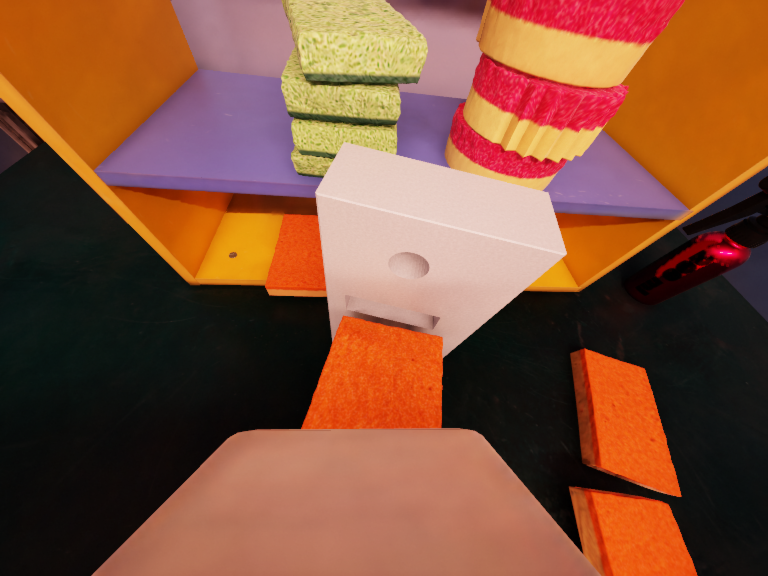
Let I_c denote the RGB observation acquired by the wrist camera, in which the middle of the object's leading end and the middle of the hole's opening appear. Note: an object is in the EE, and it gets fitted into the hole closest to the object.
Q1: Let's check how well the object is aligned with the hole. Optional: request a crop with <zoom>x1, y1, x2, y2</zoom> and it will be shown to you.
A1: <zoom>300, 270, 490, 460</zoom>
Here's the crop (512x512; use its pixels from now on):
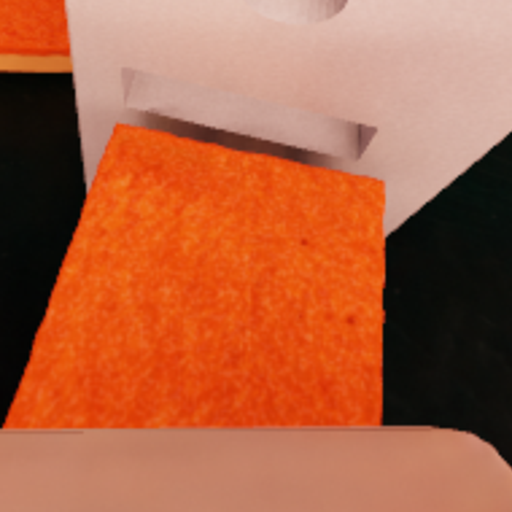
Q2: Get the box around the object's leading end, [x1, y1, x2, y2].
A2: [118, 116, 389, 218]
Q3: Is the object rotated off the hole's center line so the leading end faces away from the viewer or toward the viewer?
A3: away
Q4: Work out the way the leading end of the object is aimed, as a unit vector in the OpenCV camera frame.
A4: [0.19, -0.71, 0.67]
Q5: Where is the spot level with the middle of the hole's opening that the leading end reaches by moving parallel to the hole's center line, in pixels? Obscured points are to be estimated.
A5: (257, 116)
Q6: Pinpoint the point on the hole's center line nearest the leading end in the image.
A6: (235, 169)
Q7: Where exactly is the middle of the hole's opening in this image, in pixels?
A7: (245, 116)
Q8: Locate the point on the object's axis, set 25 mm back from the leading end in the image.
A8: (229, 260)
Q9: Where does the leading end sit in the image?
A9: (247, 169)
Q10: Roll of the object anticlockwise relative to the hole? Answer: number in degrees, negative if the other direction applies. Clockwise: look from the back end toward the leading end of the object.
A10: 3
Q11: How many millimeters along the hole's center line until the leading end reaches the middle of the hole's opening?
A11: 15.9 mm
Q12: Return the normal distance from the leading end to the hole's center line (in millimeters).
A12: 3.4
